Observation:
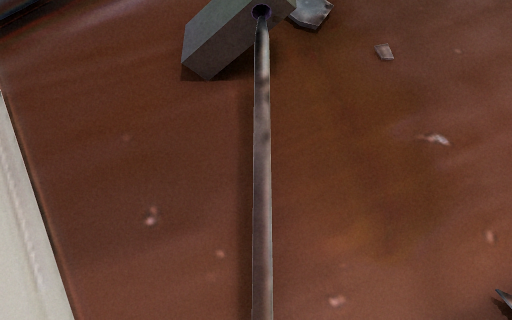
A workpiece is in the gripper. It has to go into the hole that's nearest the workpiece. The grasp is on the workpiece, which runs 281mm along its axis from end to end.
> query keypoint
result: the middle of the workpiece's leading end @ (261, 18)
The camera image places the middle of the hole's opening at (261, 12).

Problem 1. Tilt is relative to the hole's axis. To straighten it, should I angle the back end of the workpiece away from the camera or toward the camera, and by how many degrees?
Toward the camera, 5 degrees
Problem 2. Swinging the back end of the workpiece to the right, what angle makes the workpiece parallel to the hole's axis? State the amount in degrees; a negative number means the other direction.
0
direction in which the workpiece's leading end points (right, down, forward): [-0.02, -0.84, 0.55]
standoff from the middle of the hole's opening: 3.7 mm
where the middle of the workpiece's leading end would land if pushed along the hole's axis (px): (261, 13)
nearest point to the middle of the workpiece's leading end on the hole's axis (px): (261, 17)
